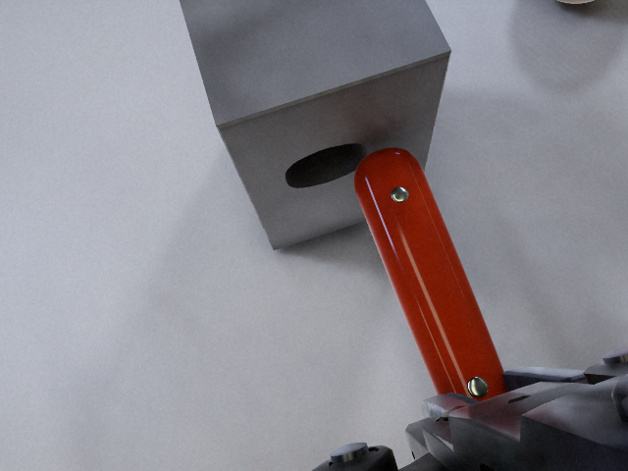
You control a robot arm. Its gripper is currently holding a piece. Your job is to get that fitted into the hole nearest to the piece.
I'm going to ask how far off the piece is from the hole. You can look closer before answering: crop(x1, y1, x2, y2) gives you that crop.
crop(200, 0, 580, 380)
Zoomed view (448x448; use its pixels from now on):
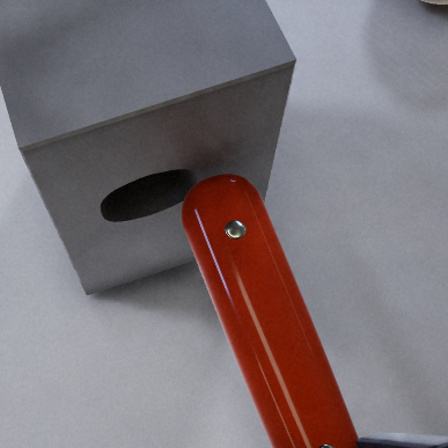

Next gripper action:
Shift the piece 14.7 mm left. Then slide it straight in.

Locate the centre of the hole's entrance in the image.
(149, 196)

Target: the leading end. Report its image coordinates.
(209, 181)

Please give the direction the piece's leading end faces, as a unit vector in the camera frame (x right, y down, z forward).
[-0.29, -0.88, 0.37]

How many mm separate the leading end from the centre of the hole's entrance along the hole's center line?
3.4 mm

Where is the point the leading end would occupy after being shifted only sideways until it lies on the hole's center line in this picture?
(153, 208)

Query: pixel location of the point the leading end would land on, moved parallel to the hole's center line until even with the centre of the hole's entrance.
(204, 169)
